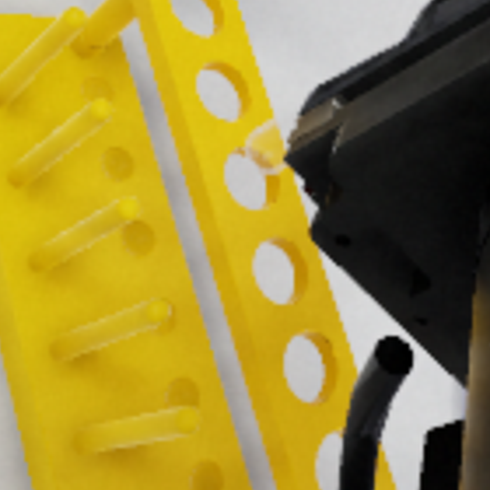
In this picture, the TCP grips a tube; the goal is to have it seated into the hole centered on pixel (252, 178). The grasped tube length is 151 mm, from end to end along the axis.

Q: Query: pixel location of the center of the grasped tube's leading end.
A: x=252, y=159
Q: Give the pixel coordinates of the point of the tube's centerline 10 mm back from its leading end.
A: x=274, y=146
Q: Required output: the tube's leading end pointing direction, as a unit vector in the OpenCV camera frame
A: [-0.74, 0.44, 0.51]
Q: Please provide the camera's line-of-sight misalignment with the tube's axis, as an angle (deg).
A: 51°
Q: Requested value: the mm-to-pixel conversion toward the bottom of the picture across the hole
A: 3.0
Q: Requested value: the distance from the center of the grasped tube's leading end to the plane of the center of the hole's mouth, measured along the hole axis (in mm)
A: 16.7 mm
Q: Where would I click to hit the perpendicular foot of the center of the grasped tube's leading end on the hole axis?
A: x=283, y=162
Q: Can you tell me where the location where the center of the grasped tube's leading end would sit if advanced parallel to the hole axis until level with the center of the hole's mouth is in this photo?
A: x=222, y=176
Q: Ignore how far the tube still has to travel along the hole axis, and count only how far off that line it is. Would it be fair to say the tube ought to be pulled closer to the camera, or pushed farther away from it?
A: pushed
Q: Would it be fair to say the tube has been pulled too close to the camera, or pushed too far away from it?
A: pulled
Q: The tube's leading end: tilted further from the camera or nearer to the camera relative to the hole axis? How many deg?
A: Unclear from this view: probably between 16° nearer and 12° further. A closer look or another angle would help.
